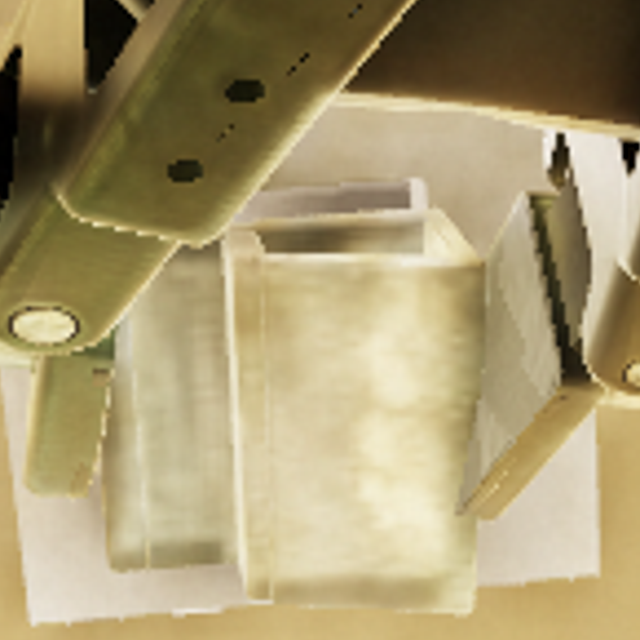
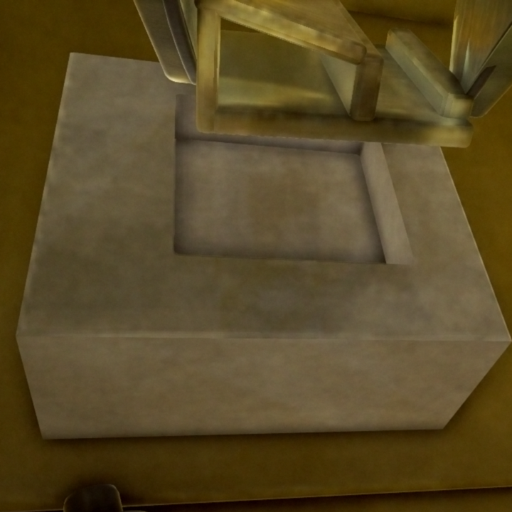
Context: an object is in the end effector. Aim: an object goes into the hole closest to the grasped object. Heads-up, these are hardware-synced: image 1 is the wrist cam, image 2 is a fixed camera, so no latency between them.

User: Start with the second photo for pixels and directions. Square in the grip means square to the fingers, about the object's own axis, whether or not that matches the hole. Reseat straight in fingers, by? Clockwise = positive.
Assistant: +10°
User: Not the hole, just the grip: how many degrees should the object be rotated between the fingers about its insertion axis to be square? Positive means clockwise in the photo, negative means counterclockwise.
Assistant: 10°
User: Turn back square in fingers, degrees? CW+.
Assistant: +10°
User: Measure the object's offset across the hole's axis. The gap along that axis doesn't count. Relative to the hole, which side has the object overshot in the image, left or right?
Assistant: Right
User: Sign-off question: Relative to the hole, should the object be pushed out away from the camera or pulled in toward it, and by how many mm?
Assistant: In toward the camera, 1.2 mm
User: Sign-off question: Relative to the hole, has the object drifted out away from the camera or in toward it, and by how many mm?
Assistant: Out away from the camera, 1.2 mm
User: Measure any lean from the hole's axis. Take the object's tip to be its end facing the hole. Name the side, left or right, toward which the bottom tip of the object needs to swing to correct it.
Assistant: left
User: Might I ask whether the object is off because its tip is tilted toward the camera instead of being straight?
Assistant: Yes
